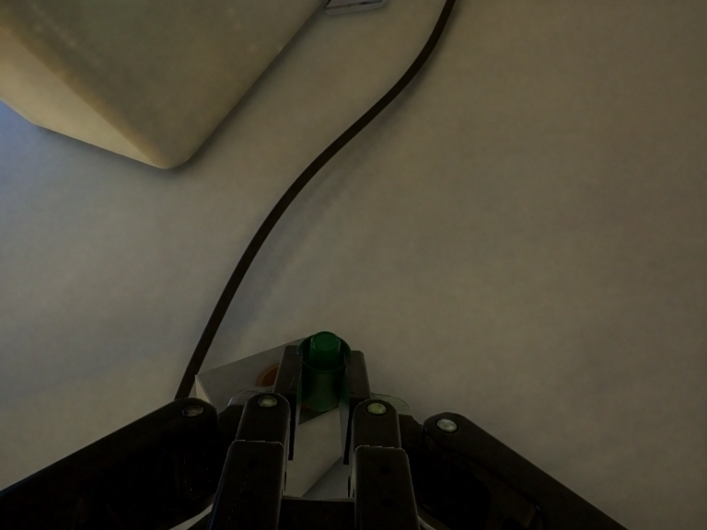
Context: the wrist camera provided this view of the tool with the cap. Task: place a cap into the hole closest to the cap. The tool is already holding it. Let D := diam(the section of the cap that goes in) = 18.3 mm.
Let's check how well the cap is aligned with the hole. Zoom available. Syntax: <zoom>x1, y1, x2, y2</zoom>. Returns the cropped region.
<zoom>230, 300, 420, 490</zoom>
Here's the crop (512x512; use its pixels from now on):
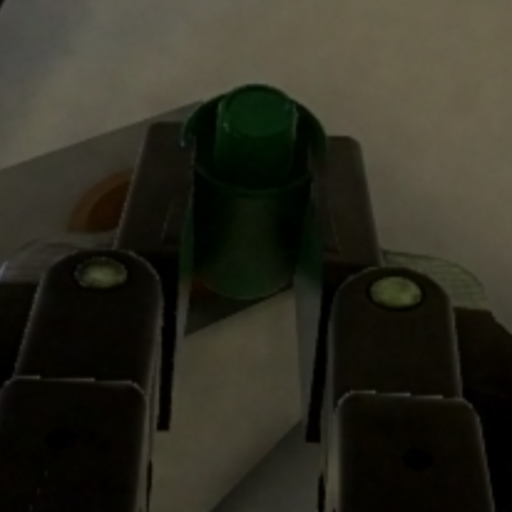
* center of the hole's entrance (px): (166, 230)
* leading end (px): (243, 253)
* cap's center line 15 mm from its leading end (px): (251, 178)
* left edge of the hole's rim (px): (84, 225)
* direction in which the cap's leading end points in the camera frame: [-0.10, 0.81, 0.57]
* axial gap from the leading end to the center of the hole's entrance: 3.0 mm
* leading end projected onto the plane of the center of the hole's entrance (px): (242, 268)
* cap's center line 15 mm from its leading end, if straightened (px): (252, 171)
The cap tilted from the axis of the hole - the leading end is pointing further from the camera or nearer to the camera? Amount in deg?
4.3° further
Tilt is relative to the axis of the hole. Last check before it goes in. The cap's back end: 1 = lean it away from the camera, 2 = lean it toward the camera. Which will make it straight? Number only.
1
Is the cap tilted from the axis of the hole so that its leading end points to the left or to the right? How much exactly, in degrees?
0.3° right
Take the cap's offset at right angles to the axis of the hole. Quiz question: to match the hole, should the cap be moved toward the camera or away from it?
Away from it
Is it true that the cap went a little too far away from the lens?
No
